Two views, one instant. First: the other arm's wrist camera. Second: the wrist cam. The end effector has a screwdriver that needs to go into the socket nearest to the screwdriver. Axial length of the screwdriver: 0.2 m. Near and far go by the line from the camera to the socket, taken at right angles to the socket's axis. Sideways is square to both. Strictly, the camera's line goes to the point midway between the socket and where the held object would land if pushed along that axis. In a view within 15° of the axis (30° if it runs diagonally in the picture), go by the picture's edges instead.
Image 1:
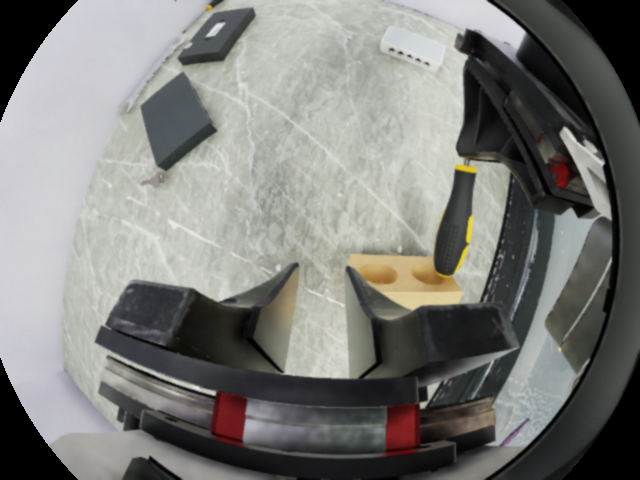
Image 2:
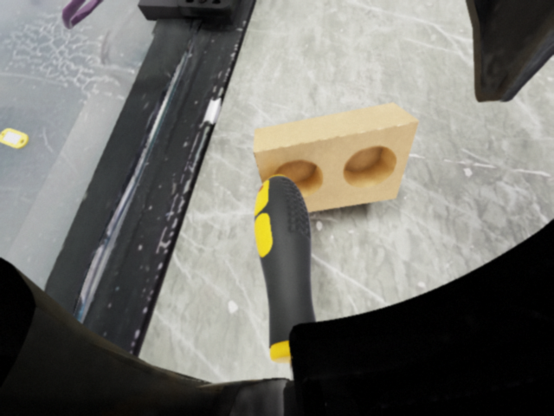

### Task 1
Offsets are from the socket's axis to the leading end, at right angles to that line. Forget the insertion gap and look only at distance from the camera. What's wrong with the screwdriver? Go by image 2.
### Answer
Too close to the camera.
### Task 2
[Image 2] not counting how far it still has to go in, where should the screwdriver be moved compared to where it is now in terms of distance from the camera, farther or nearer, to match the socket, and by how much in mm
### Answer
farther, 2.5 mm
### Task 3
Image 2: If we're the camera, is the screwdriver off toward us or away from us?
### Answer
toward us
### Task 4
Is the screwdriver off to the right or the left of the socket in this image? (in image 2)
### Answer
The left
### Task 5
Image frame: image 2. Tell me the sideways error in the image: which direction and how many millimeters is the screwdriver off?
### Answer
Left, 14.2 mm
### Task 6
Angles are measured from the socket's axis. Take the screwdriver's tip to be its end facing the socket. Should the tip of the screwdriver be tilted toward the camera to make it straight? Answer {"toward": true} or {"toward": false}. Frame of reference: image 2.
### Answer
{"toward": false}
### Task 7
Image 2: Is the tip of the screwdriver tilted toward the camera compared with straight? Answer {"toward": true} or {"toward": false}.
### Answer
{"toward": true}
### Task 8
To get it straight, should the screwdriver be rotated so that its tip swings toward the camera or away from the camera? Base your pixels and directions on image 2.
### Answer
Away from the camera
